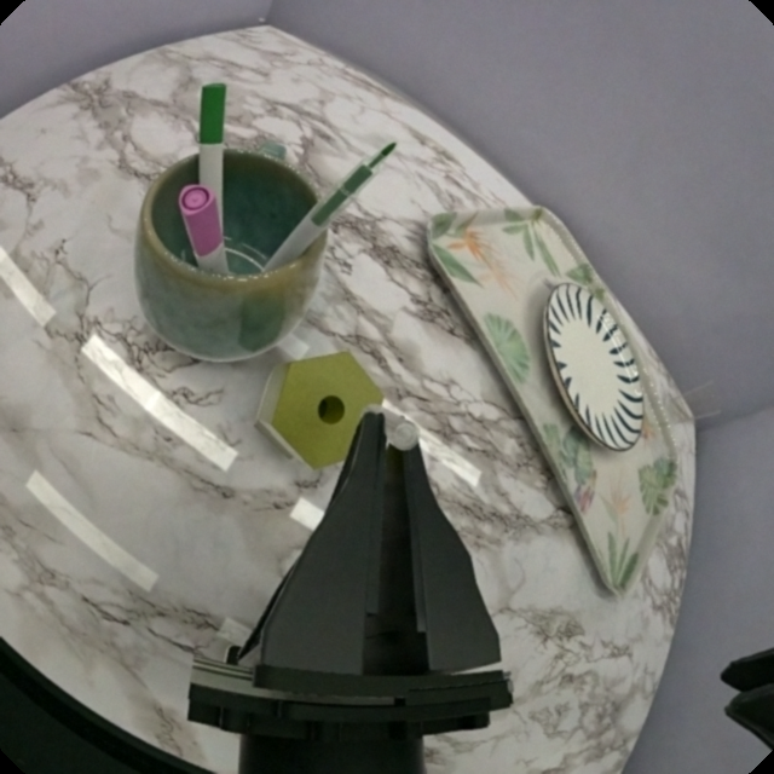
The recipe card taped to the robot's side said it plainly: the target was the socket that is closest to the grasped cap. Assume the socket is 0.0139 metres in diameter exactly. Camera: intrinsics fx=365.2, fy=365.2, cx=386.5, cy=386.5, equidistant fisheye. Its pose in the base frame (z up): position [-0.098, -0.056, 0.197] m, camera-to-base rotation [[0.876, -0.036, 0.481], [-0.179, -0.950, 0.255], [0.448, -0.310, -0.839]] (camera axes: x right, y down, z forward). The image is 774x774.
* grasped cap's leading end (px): [373, 416]
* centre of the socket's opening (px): [331, 409]
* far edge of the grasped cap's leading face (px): [385, 418]
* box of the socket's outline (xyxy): [317, 395, 344, 424]
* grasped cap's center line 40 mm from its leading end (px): [405, 435]
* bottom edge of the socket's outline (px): [329, 424]
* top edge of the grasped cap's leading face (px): [375, 403]
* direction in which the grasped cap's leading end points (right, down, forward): [-0.27, -0.06, 0.96]
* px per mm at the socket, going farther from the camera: 2.0
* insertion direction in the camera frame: [-0.50, 0.00, 0.87]
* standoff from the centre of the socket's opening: 33 mm
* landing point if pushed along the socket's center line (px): [340, 411]

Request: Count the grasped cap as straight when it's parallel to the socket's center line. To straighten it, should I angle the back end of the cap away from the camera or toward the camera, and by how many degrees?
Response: Away from the camera, 13 degrees

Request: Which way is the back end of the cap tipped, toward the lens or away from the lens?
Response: Toward the lens

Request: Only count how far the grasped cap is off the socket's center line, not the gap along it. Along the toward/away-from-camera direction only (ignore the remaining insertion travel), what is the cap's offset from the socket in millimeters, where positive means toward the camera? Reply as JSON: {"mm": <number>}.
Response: {"mm": -5}

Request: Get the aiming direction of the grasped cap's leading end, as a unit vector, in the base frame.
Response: [0.23, 0.35, -0.91]

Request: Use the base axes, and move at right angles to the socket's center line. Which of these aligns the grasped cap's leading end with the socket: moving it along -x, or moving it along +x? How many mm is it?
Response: -x, 5 mm

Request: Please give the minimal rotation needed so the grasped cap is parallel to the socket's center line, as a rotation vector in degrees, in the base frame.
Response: [-3, 13, 4]

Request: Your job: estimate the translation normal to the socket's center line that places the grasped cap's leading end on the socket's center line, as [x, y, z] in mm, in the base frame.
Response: [-4.8, 1.2, 0.5]
